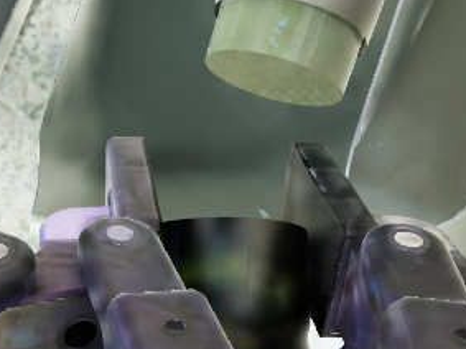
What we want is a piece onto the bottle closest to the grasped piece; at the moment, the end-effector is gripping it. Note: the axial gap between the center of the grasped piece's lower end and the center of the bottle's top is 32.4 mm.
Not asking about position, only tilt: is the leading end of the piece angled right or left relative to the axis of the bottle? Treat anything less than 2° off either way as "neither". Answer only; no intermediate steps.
Left

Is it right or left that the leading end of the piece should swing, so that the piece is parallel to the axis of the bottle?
Right

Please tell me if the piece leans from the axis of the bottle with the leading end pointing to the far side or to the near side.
Far side

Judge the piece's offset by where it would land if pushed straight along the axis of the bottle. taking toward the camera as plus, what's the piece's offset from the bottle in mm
+5 mm

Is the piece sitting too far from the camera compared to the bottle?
No

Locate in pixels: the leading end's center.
(222, 234)

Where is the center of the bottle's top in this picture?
(272, 79)

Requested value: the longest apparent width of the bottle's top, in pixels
143 px

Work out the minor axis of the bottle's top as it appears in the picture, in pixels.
42 px

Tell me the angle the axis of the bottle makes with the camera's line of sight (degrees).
73°

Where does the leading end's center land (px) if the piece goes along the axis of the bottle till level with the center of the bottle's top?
(274, 70)

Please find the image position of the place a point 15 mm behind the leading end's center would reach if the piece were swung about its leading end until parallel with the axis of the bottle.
(196, 312)

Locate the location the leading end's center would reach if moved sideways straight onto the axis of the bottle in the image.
(221, 237)
